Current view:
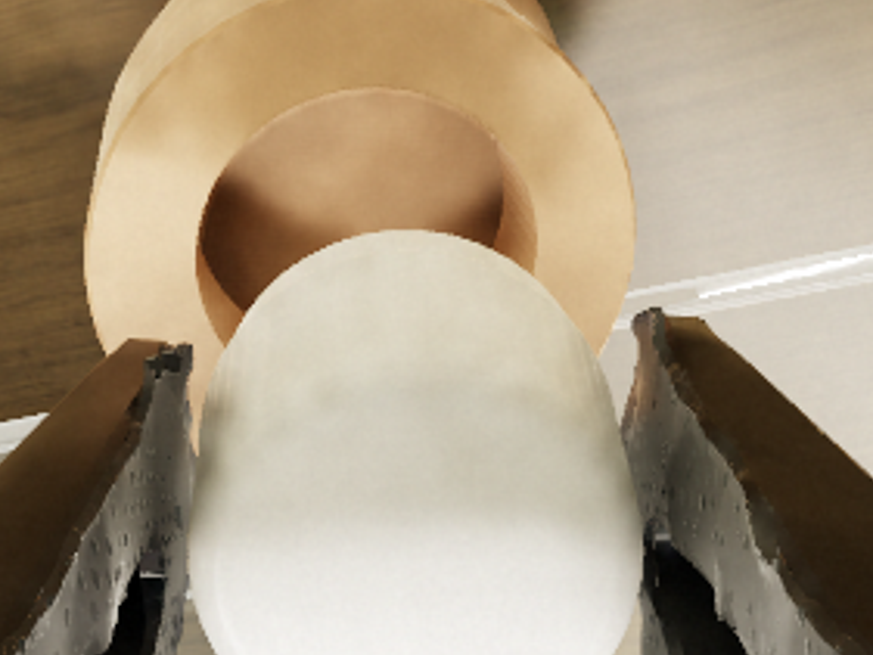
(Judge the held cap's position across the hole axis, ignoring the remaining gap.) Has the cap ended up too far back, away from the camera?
Yes

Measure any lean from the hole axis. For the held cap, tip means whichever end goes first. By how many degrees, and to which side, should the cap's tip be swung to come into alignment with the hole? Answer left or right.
7 degrees, left

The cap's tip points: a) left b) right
b
